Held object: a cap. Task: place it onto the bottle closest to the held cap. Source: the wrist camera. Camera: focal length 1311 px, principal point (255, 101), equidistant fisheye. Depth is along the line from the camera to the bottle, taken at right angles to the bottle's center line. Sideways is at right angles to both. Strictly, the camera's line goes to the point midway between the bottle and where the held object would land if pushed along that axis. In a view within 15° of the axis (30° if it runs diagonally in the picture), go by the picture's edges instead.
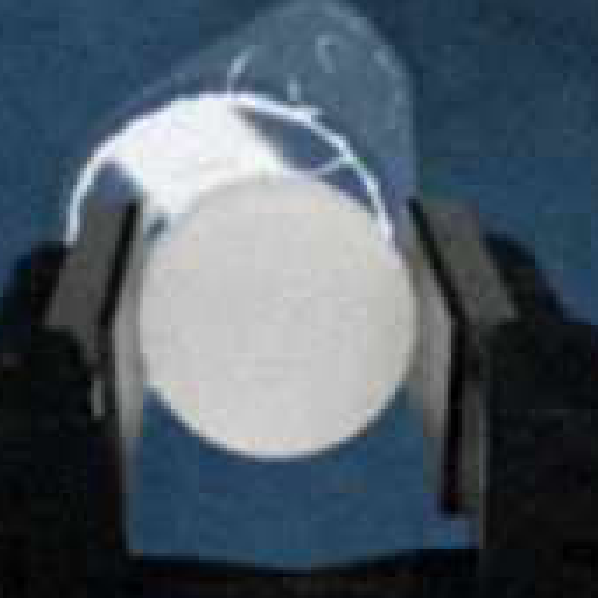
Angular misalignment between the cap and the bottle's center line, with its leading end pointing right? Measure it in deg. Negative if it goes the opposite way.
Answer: -4

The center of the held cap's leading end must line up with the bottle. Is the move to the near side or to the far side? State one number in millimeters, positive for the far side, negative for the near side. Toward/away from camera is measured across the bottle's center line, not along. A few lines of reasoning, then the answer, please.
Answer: Leading end at (273, 304), bottle at (221, 275)
Gap along the axis ≈ 32.0 mm
Pushed straight on, it lands at (296, 240)
Its miss has a component of 62.1 px to the near side
Scale that way ≈ 6.6 px/mm
Offset = 62.1 / 6.6 = 9.4 mm
=> 9.4

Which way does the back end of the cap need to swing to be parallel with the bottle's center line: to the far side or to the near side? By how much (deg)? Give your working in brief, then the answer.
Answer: Leading end at (273, 304)
10 mm back along its center line: (276, 317)
If it were straight, that would be at (264, 330)
The difference has a component of 15.6 px to the near side
At about 8.33 px/mm, that's 15.6 / 8.33 = 1.9 mm
Its back end leans asin(1.9 / 10) = 11° that way, so its leading end points to the far side
=> 11° to the far side

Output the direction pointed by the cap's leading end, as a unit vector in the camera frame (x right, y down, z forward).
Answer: [-0.02, 0.00, 1.00]

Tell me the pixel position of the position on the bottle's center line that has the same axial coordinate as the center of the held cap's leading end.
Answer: (184, 344)
